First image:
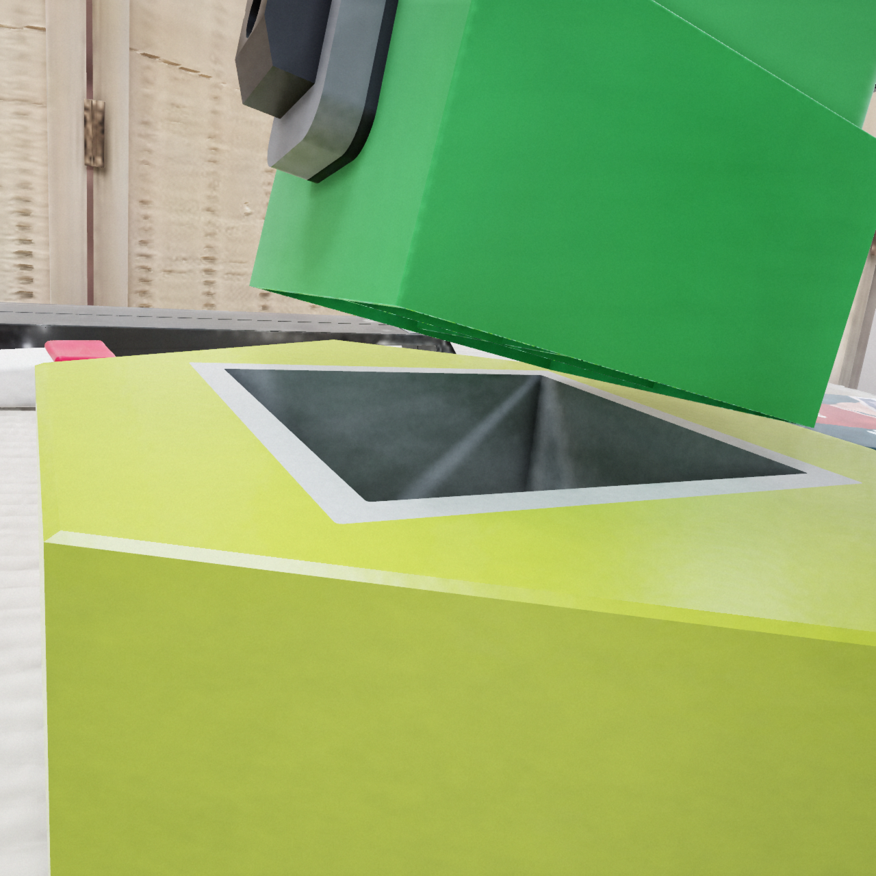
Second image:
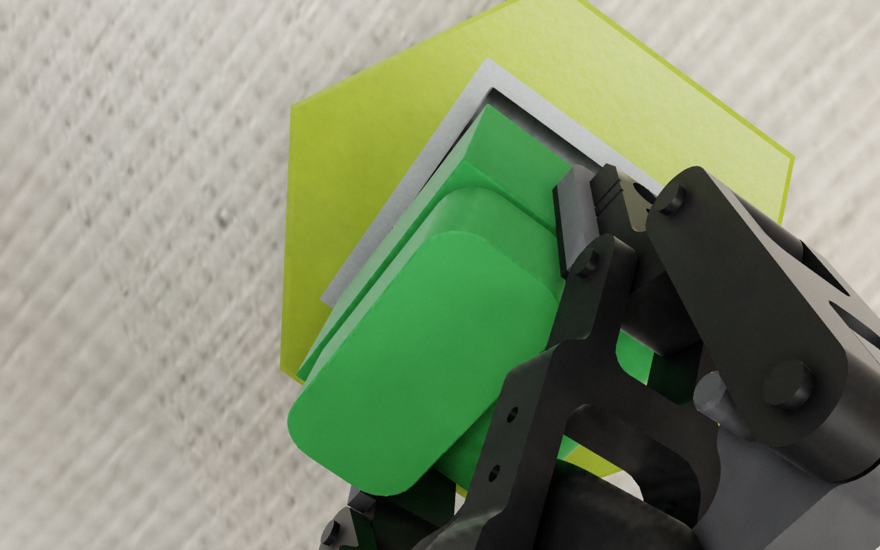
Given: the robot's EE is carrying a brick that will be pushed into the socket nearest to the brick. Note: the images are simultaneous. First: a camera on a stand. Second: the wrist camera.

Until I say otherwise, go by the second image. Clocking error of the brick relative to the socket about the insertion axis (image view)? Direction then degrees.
CW 2 deg
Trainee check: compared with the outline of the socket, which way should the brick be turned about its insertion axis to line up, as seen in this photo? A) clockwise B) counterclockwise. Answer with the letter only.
B
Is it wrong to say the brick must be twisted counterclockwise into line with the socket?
No
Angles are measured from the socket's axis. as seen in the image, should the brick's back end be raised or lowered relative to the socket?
it should be raised.
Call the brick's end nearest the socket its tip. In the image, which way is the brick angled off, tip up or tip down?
Tip up
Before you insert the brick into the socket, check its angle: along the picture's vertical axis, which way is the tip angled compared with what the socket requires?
Up
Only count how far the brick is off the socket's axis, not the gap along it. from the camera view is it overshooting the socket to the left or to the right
to the left
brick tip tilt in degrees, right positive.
3
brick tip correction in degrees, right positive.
-3
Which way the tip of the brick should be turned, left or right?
It should be turned to the left.
